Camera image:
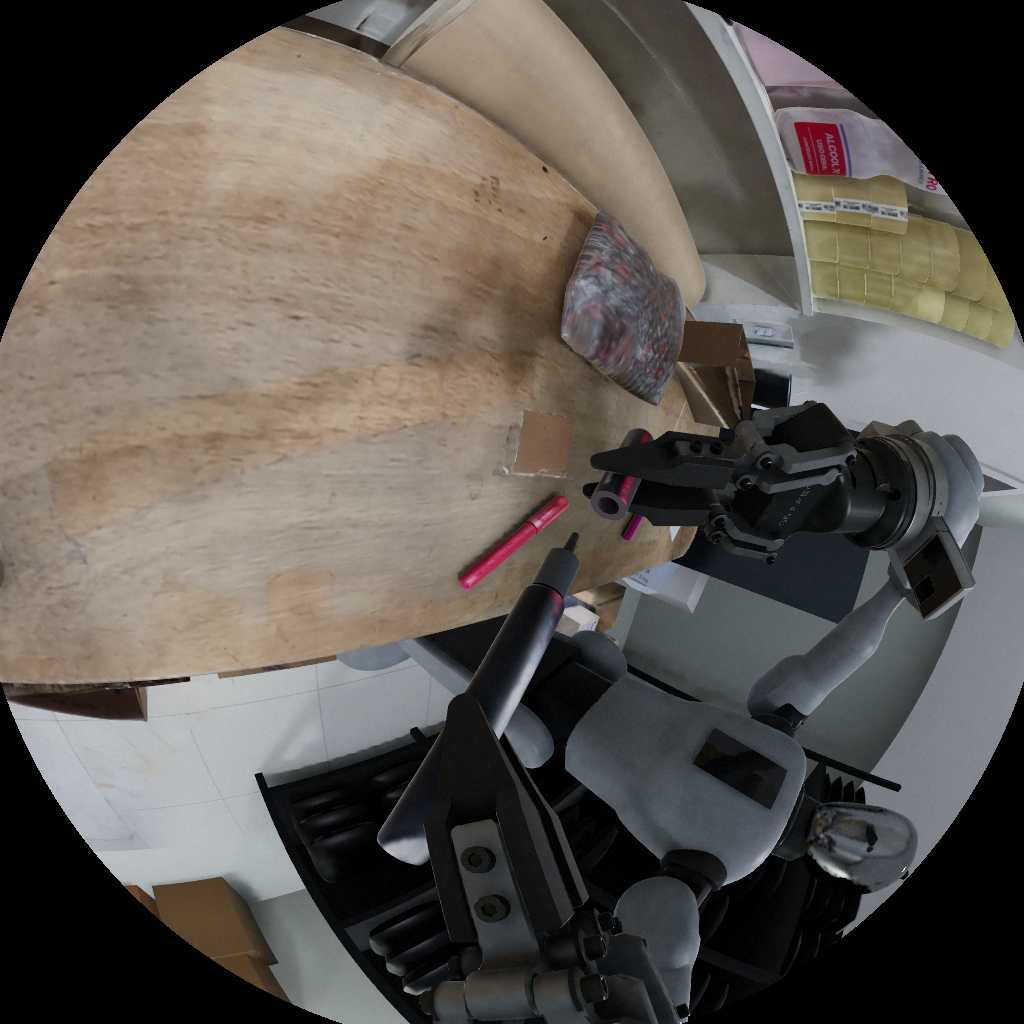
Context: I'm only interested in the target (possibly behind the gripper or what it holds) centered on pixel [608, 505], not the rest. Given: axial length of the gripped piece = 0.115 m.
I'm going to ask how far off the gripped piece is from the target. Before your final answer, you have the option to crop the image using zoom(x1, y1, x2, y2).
zoom(500, 440, 660, 600)
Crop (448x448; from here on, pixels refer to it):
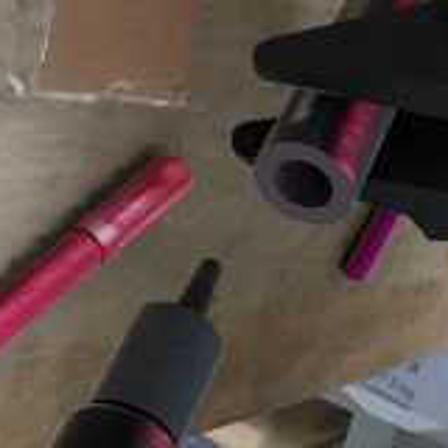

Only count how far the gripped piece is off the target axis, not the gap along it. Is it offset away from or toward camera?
Toward

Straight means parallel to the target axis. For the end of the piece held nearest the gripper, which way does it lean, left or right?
right

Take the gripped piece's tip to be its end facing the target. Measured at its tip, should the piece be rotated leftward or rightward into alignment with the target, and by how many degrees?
Rightward, 3°

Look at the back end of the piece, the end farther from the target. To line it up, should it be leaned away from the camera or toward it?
Away

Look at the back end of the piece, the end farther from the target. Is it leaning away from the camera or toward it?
Toward it

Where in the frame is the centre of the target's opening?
(303, 184)

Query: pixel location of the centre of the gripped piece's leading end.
(211, 264)

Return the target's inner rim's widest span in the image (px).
64

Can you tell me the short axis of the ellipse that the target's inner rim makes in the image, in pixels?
43

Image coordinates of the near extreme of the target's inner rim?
(314, 165)

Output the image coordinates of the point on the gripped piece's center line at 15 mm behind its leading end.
(169, 351)

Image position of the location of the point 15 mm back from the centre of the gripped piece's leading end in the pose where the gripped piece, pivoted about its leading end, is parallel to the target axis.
(160, 352)

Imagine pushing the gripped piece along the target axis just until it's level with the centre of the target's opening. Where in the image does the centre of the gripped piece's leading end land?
(270, 161)
